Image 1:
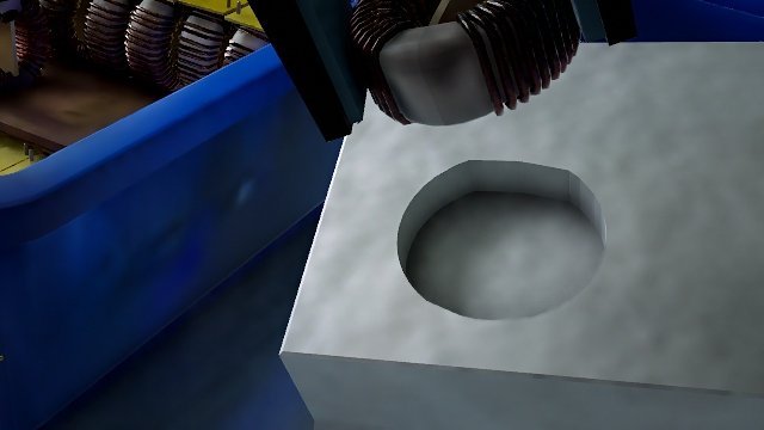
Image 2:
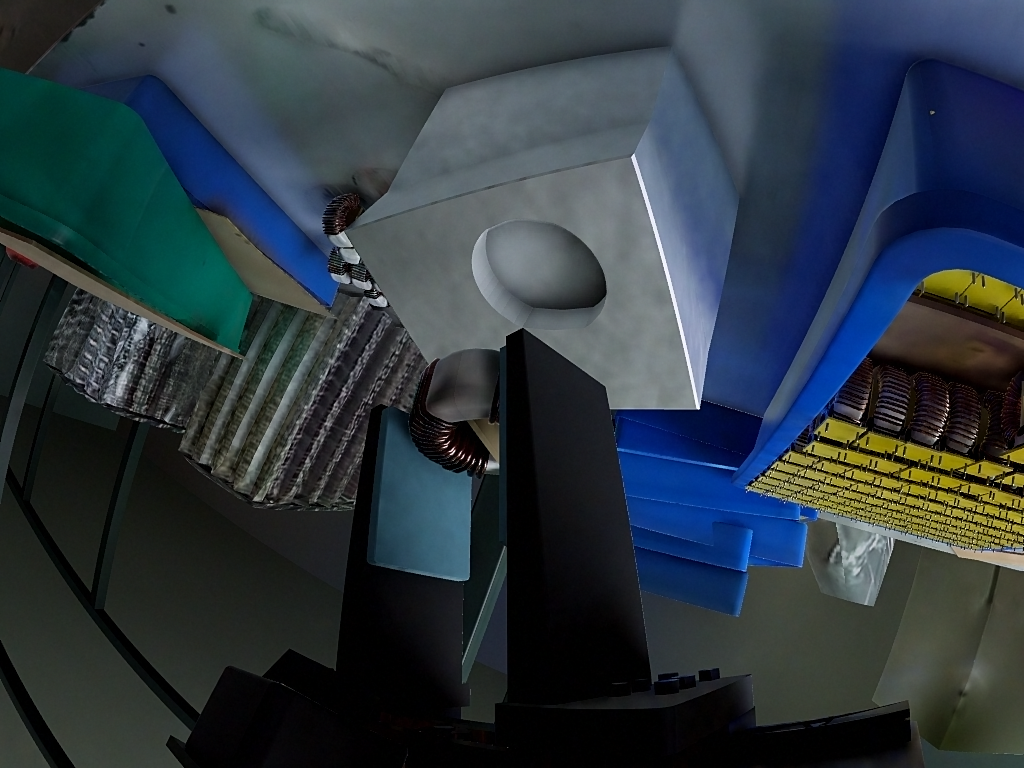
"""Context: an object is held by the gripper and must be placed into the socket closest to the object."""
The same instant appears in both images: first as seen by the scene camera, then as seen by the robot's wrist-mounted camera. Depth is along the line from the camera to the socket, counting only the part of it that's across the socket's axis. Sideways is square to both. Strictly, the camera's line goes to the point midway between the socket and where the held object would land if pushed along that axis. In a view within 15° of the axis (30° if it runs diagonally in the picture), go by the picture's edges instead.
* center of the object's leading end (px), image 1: (479, 70)
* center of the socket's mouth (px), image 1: (499, 232)
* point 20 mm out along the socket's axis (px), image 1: (489, 166)
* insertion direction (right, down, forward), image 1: [0.19, 0.61, 0.77]
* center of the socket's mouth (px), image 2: (536, 280)
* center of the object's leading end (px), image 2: (494, 389)
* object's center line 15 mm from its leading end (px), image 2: (486, 441)
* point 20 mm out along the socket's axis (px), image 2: (511, 323)
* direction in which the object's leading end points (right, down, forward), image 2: [0.10, -0.79, 0.61]
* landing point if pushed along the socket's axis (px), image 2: (545, 294)
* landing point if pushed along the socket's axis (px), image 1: (499, 211)
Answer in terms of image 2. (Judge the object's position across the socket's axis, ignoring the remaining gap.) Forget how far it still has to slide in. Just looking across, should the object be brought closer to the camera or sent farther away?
closer
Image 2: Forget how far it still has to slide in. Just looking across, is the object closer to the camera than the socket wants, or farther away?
farther away
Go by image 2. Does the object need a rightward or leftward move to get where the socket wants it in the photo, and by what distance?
Leftward, 4.2 mm
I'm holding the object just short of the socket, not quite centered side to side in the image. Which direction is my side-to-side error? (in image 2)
Rightward.
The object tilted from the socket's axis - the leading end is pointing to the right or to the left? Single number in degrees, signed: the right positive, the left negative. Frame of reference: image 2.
-16
